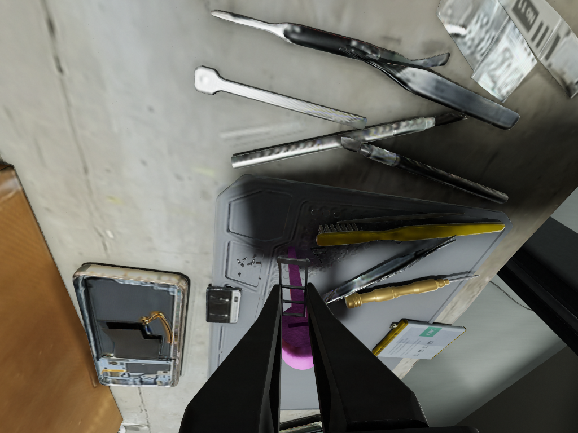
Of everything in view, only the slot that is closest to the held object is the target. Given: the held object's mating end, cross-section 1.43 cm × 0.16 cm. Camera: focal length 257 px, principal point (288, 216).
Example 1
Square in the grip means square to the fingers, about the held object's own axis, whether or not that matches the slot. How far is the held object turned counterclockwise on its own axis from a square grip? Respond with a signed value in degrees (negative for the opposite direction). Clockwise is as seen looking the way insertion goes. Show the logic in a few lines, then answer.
Across its leading end, its midline runs from (281, 314) to (305, 317)
Square in the fingers, that would run from (280, 316) to (305, 315)
So it's rolled about 11° clockwise
Answer: -11
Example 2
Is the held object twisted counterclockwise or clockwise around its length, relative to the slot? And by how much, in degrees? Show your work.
Across its leading end, its midline runs from (281, 314) to (305, 317)
Matched to the slot, that would run from (280, 317) to (305, 315)
So it's rolled about 14° clockwise
Answer: Clockwise, 14°
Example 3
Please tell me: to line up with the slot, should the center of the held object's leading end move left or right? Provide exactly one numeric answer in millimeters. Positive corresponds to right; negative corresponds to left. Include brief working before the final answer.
Leading end at (293, 316), slot at (301, 324)
Gap along the axis ≈ 2.6 mm
Pushed straight in, it lands at (293, 319)
Its miss has a component of 8.3 px left
Scale that way ≈ 1.76 px/mm
Offset = 8.3 / 1.76 = 4.7 mm
Answer: 4.7
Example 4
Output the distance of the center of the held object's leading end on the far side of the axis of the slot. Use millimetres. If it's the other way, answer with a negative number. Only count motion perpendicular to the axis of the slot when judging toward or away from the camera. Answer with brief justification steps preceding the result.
Leading end at (293, 316), slot at (301, 324)
Gap along the axis ≈ 2.6 mm
Pushed straight in, it lands at (293, 319)
Its miss has a component of 5.4 px farther from the camera
Scale that way ≈ 1.6 px/mm
Offset = 5.4 / 1.6 = 3.4 mm
Answer: 3.4
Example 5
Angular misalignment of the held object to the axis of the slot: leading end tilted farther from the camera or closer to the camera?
Closer
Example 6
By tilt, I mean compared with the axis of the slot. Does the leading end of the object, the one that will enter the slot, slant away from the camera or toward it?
toward
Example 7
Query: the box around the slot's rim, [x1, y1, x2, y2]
[288, 321, 315, 327]
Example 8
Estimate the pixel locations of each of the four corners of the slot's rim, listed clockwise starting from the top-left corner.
(288, 323), (314, 321), (315, 325), (288, 327)
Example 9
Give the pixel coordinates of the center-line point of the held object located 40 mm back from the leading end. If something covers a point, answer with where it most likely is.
(292, 261)
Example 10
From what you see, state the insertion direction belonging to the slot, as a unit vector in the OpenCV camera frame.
[0.02, 0.82, 0.57]
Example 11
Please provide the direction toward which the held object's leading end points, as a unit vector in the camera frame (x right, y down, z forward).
[0.01, 0.87, 0.50]
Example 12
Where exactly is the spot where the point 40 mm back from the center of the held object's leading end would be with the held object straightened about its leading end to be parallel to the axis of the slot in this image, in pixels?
(292, 266)
